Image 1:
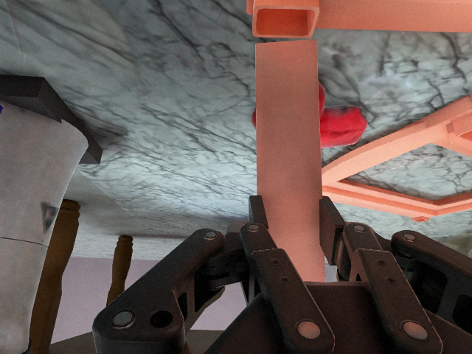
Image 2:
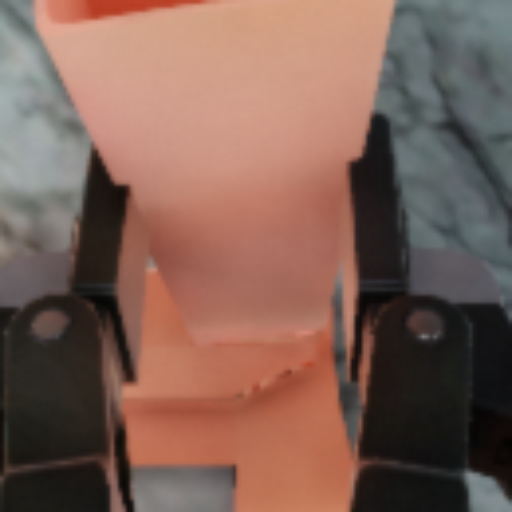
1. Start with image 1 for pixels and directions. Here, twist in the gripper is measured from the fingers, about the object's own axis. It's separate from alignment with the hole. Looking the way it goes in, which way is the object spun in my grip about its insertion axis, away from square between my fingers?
Counterclockwise
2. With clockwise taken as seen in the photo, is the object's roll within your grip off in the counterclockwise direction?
Yes
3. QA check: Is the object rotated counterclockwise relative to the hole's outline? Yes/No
Yes
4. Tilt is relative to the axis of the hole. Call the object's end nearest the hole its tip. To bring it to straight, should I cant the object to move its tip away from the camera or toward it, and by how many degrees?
Tip away from the camera, 15°
